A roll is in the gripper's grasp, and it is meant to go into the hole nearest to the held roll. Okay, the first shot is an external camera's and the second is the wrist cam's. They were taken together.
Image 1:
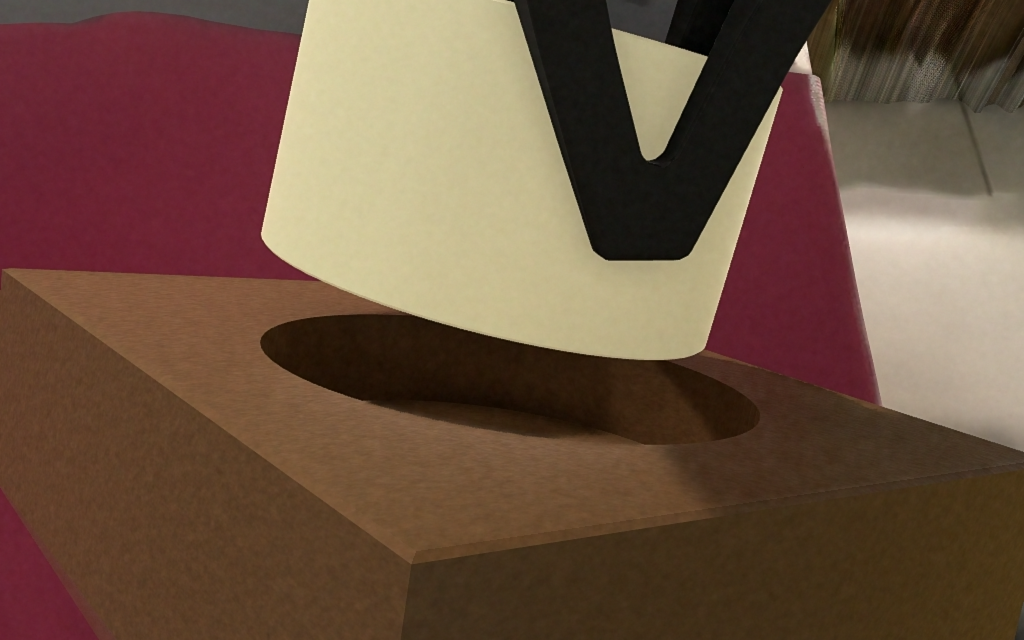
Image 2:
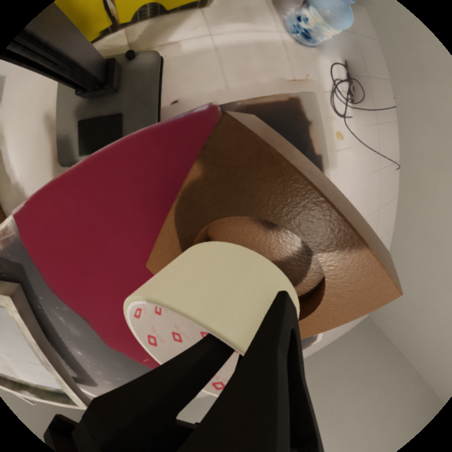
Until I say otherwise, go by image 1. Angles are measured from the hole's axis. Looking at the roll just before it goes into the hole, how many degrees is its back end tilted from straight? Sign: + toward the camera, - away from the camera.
+3°
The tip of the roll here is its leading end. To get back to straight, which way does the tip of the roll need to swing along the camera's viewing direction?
Toward the camera
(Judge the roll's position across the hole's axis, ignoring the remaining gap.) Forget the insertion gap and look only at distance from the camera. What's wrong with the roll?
Too far from the camera.
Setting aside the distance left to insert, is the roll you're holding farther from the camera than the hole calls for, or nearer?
Farther
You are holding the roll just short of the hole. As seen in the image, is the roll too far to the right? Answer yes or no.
No
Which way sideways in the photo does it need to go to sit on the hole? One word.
right
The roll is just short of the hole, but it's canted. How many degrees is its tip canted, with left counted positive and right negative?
+6°
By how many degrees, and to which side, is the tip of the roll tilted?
6° to the left
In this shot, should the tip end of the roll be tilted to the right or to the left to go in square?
It should be tilted to the right.
